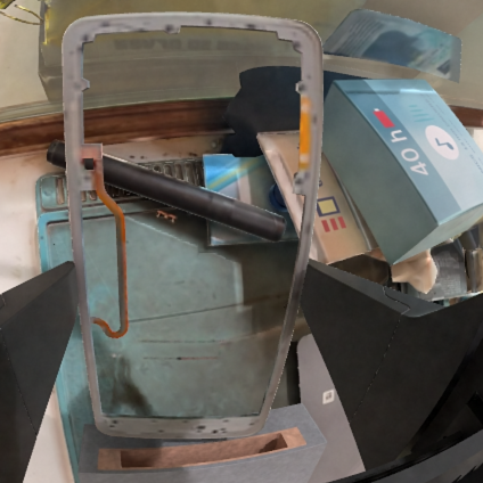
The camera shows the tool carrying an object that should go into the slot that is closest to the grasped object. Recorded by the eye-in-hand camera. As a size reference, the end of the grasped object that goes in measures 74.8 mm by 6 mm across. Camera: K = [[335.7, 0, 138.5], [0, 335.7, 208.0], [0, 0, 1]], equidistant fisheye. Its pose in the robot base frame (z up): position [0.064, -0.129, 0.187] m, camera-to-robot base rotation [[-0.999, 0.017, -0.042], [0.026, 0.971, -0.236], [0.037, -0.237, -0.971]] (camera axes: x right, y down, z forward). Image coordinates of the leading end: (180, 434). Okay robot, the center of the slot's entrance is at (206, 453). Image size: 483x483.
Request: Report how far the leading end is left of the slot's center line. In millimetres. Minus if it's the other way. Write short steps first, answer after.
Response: Leading end at (180, 434), slot at (206, 453)
Gap along the axis ≈ 10.4 mm
Pushed straight in, it lands at (178, 447)
Its miss has a component of 28.1 px left
Scale that way ≈ 2.13 px/mm
Offset = 28.1 / 2.13 = 13.2 mm
=> 13.2

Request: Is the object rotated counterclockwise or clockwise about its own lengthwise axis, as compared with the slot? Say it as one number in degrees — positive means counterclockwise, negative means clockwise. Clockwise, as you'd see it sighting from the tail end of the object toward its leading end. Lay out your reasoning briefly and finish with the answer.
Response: Across its leading end, its midline runs from (105, 430) to (253, 431)
Matched to the slot, that would run from (104, 437) to (251, 424)
So it's rolled about 7° clockwise
=> -7

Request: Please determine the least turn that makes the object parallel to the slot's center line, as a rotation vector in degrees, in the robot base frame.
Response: [5, 0, -1]

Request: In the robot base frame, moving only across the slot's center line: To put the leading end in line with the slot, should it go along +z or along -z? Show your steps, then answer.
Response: Move right ≈ 13.2 mm, along [-0.96, 0.11, 0.24]
Move farther from the camera ≈ -2.1 mm, along [-0.27, -0.40, -0.88]
z: 13.2 × 0.24 + -2.1 × -0.88 = 5.0 mm
=> +z

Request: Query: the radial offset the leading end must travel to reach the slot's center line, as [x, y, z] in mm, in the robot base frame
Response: [-12.1, 2.3, 5.1]

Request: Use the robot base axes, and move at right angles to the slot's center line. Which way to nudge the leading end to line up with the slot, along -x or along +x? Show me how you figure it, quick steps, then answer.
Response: Move right ≈ 13.2 mm, along [-0.96, 0.11, 0.24]
Move farther from the camera ≈ -2.1 mm, along [-0.27, -0.40, -0.88]
x: 13.2 × -0.96 + -2.1 × -0.27 = -12.1 mm
=> -x

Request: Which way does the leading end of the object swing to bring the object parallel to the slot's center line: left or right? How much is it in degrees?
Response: Right, 1°

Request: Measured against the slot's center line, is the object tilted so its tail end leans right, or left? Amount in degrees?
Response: Right, 1°

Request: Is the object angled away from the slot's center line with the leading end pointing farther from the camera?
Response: Yes

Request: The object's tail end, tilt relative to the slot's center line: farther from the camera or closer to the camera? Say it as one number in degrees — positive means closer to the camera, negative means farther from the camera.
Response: 5
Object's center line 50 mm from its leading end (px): (187, 356)
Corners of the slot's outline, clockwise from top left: (119, 450), (280, 432), (288, 447), (119, 467)
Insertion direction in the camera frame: [0.01, 0.98, 0.18]
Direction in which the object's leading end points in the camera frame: [0.02, 0.96, 0.27]
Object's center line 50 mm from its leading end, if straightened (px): (187, 348)
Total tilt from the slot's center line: 5°
